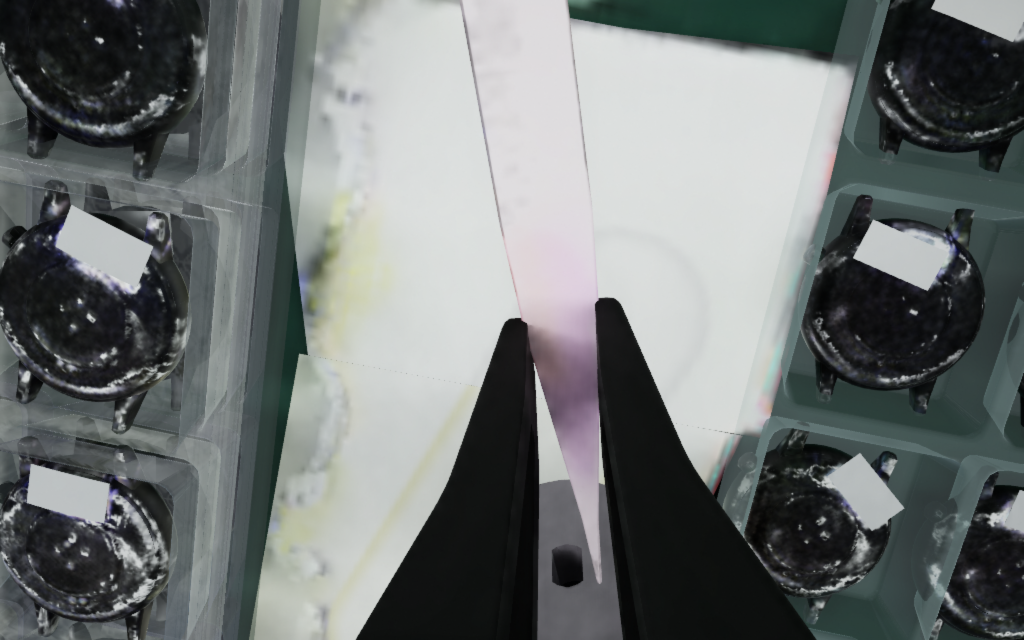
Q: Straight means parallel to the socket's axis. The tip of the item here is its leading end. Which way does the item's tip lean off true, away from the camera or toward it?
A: Toward
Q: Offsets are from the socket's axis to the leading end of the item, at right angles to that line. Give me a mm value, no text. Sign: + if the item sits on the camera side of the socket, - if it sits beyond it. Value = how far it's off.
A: 7
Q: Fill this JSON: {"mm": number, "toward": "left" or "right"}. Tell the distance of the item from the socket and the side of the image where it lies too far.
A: {"mm": 6, "toward": "right"}
